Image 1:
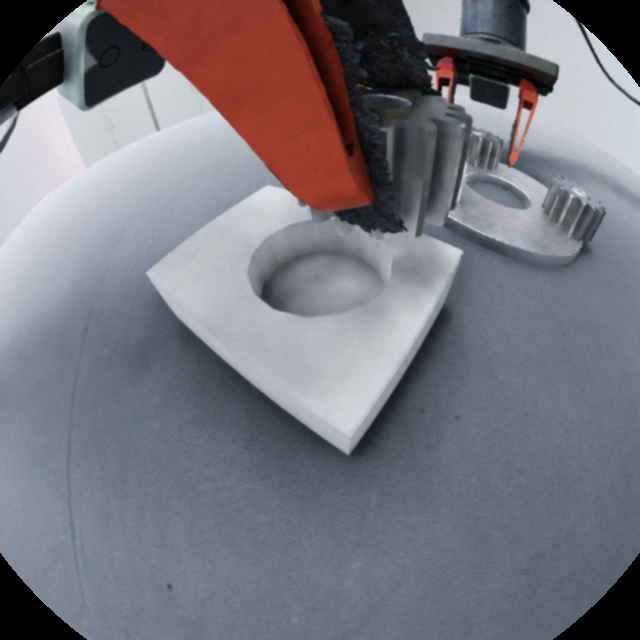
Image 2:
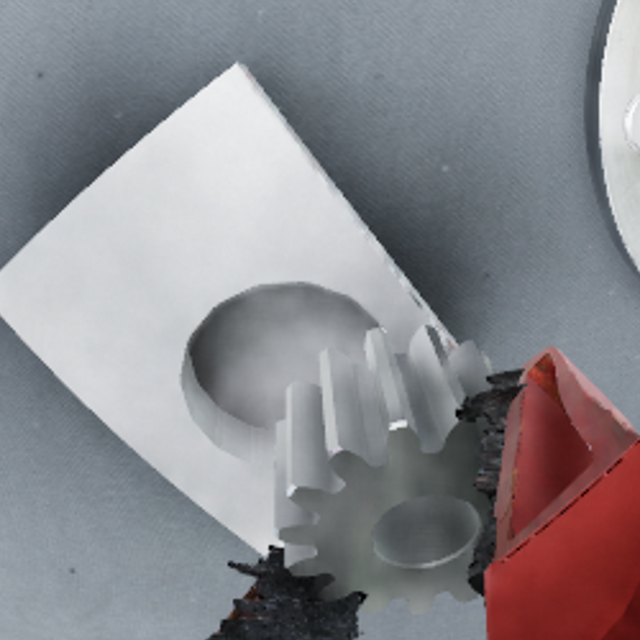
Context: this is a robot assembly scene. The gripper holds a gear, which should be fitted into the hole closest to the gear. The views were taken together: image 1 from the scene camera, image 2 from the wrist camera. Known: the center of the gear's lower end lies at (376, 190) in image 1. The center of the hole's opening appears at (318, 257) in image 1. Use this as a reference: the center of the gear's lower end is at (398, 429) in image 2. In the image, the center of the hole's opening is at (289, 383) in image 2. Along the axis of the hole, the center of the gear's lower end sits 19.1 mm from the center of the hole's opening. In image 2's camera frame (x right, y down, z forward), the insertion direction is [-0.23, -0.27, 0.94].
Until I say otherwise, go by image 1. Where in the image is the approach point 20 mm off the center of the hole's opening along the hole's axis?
(311, 199)
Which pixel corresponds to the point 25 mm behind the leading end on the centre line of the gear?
(375, 101)
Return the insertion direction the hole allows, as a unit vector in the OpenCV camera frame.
[0.08, 0.58, 0.81]
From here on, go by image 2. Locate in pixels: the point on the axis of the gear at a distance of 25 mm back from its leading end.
(426, 533)
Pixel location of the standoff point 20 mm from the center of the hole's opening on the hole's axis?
(295, 441)
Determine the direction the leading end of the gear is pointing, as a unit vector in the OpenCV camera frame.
[-0.17, -0.33, 0.93]
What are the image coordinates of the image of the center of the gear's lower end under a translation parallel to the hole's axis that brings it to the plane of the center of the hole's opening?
(378, 377)
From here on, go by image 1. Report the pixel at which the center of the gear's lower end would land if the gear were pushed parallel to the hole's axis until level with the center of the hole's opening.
(373, 244)
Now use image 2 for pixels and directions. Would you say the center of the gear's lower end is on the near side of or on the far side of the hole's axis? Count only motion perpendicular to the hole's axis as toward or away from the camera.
far side
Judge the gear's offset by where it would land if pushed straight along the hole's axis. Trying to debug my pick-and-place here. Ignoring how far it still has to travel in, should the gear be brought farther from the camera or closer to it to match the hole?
Closer
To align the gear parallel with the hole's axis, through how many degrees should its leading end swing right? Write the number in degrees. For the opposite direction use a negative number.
-3.8
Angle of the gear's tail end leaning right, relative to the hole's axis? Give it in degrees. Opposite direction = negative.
-3.8
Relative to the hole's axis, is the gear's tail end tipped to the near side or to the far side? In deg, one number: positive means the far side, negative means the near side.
2.9
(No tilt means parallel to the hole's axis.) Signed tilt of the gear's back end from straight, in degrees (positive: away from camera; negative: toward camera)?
+2.9°
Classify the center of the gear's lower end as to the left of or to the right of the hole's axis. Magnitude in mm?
right, 17.7 mm
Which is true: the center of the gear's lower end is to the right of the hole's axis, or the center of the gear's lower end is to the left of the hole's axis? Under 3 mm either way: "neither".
right
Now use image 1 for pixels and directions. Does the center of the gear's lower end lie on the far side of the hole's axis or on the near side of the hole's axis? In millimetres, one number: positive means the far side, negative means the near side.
6.1
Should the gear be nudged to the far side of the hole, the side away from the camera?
No
